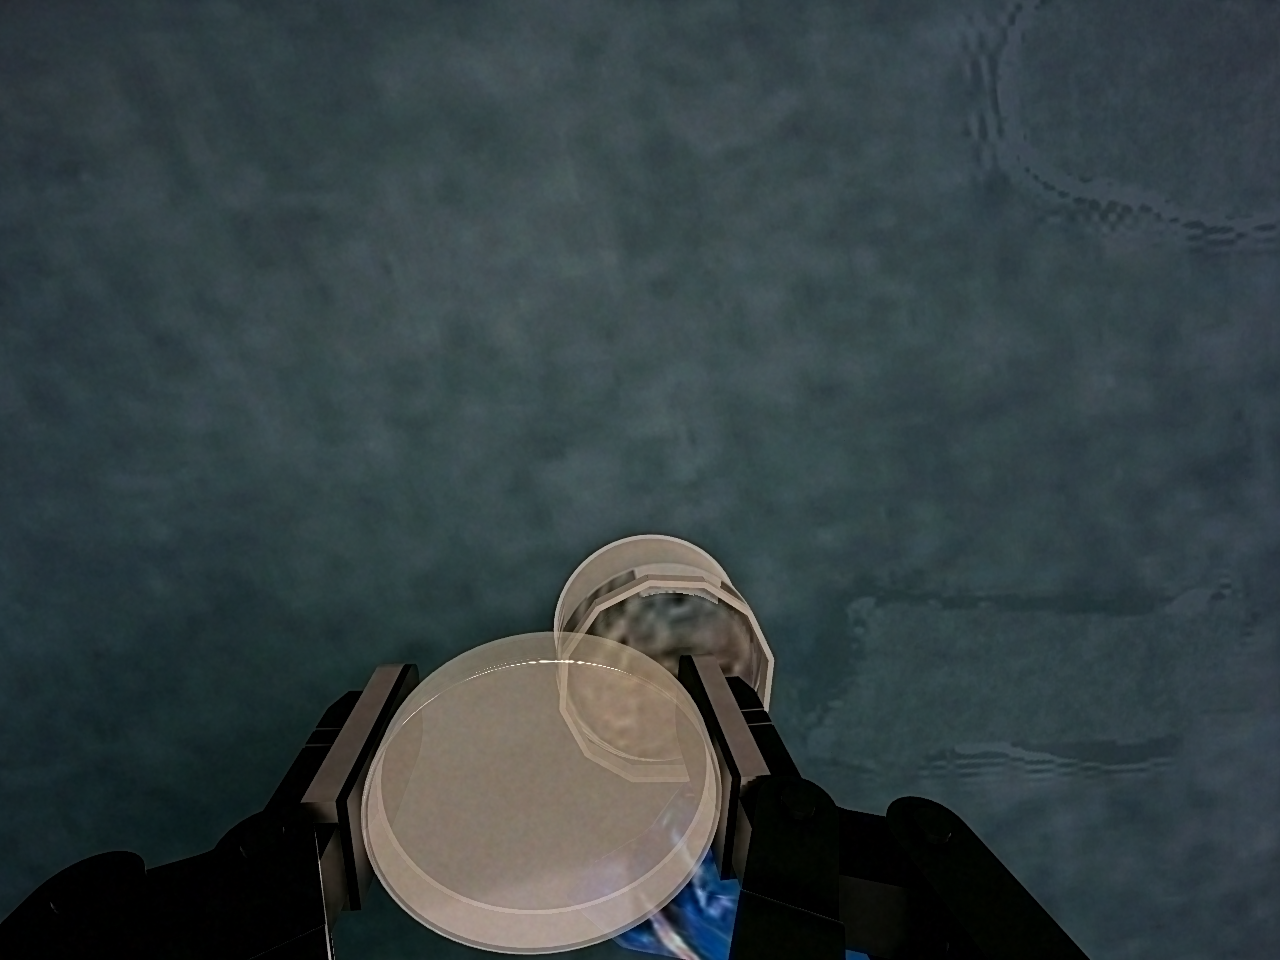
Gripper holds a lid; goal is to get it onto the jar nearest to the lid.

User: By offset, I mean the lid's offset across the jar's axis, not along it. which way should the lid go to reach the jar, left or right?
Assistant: right

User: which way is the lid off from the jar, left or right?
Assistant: left

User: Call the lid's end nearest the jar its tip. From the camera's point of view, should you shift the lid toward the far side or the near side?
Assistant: The far side

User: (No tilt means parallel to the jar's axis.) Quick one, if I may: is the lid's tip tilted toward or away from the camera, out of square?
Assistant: Toward

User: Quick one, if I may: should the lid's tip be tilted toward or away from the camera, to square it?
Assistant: Away

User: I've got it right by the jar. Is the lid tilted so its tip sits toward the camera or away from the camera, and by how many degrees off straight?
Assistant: Tip toward the camera, 5.6°
